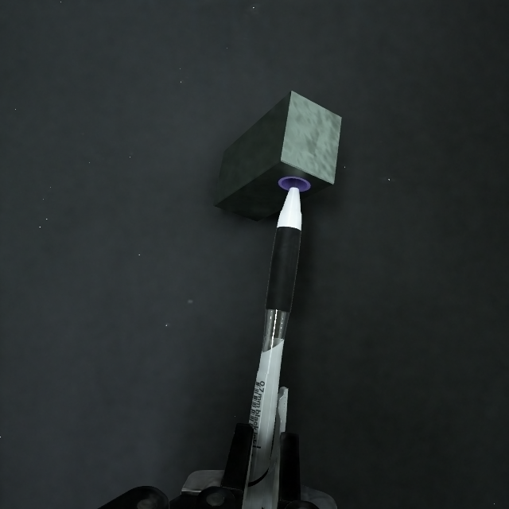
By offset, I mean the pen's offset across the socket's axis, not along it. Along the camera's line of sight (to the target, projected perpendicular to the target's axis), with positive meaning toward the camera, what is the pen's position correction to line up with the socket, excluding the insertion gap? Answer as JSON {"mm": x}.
{"mm": -2}
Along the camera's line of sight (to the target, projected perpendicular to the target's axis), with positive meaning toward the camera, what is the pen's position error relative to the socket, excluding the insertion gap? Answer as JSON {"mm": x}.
{"mm": 2}
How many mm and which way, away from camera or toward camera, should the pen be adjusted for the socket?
2 mm away from the camera.
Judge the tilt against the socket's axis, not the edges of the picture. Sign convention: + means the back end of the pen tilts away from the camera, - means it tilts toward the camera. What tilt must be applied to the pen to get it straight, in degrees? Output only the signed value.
-5
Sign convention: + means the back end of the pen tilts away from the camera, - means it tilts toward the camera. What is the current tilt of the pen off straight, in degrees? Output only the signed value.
+5
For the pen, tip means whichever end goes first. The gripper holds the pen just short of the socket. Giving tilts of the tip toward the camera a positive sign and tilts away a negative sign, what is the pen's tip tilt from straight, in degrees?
+5°
